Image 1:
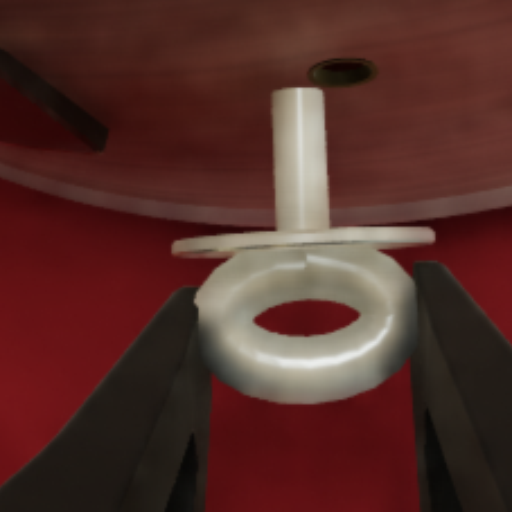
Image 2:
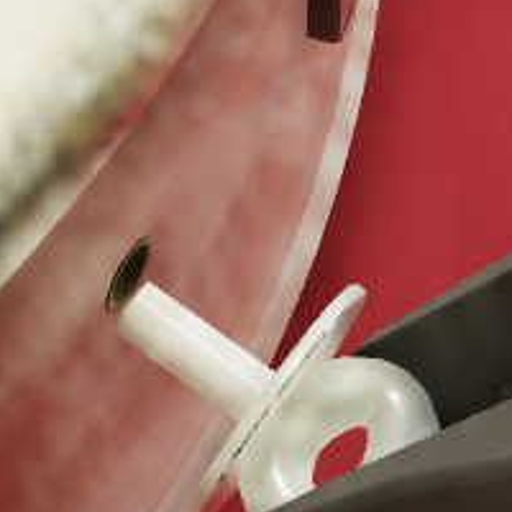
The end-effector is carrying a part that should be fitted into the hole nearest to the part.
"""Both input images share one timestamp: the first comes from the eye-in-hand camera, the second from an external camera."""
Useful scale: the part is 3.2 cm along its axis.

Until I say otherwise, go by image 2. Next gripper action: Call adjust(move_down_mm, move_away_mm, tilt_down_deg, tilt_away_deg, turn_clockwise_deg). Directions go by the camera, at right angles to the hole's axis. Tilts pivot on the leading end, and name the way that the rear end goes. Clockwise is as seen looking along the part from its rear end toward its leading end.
adjust(-2.5, 5.1, -8, -9, 0)
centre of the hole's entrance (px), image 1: (342, 75)
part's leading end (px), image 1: (297, 92)
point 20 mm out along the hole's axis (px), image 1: (355, 254)
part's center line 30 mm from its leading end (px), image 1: (310, 386)
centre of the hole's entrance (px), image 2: (131, 276)
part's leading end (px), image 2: (131, 306)
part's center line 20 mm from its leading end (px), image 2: (309, 435)
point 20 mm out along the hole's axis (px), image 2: (319, 375)
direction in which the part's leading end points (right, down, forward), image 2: [-0.81, -0.58, 0.09]
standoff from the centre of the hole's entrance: 3 mm
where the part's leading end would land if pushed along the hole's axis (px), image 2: (105, 293)
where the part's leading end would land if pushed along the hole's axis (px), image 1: (296, 69)

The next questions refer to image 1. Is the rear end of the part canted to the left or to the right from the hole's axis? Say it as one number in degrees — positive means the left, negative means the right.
+1
